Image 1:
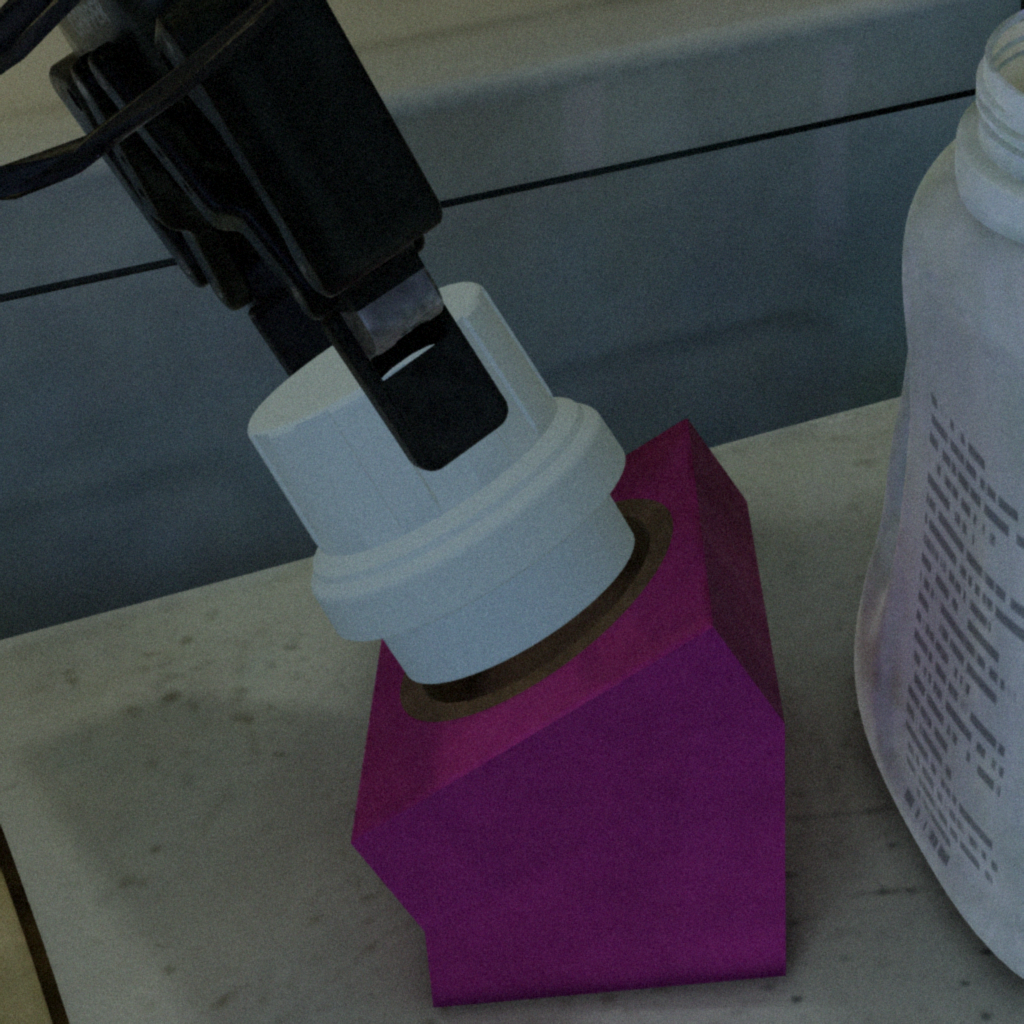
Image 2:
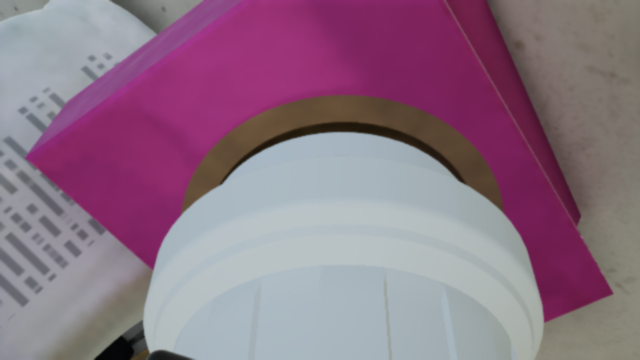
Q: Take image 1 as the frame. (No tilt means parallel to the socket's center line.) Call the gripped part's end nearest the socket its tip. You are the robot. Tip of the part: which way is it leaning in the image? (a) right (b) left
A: b
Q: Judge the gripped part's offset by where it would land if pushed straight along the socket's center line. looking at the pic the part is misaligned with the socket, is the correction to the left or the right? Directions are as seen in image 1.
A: to the right
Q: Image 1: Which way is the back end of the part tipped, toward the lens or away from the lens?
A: Away from the lens
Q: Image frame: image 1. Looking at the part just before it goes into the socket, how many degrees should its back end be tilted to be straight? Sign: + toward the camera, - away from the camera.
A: +3°
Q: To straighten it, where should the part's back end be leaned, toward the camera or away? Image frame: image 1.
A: It should be leaned toward the camera.
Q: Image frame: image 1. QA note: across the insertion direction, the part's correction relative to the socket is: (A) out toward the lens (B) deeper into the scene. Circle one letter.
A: B
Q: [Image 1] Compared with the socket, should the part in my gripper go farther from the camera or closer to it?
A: It should go farther from the camera.
